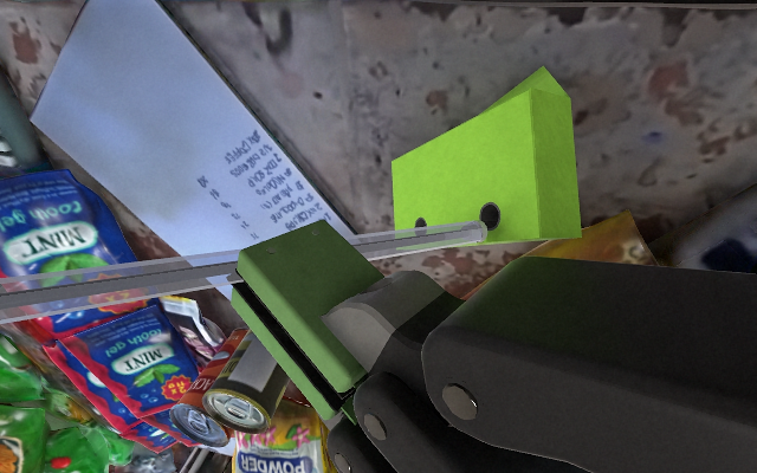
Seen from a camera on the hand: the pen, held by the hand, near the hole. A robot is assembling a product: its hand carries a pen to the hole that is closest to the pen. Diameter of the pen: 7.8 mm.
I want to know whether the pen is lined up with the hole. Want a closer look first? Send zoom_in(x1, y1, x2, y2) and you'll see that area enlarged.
zoom_in(380, 130, 500, 250)
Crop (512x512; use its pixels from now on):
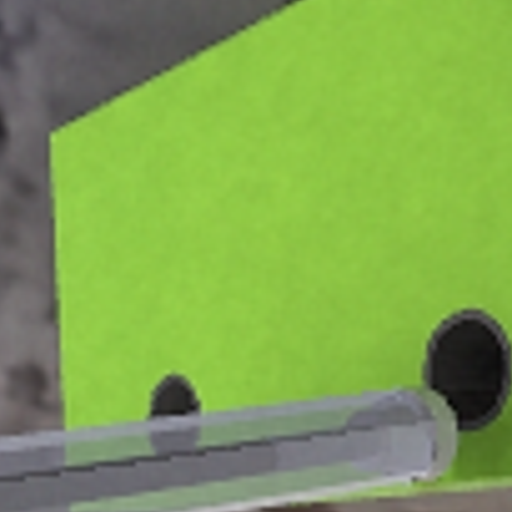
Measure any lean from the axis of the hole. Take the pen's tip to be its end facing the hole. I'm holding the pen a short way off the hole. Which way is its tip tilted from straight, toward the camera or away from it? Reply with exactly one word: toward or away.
away
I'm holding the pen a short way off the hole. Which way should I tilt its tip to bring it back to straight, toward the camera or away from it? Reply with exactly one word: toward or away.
toward
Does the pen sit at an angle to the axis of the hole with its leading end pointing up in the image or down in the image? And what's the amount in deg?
Up, 5.3 degrees
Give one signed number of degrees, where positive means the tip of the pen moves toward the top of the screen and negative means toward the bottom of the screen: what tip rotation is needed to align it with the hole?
-5.3
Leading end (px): [425, 432]
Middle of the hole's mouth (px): [466, 370]
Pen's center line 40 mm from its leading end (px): [28, 491]
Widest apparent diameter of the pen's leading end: 95 px
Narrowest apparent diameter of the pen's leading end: 74 px
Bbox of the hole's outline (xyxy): [430, 318, 505, 422]
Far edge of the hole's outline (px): [429, 371]
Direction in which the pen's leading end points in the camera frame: [0.83, -0.11, 0.55]
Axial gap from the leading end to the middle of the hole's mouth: 0.005 m
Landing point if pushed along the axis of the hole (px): [469, 432]
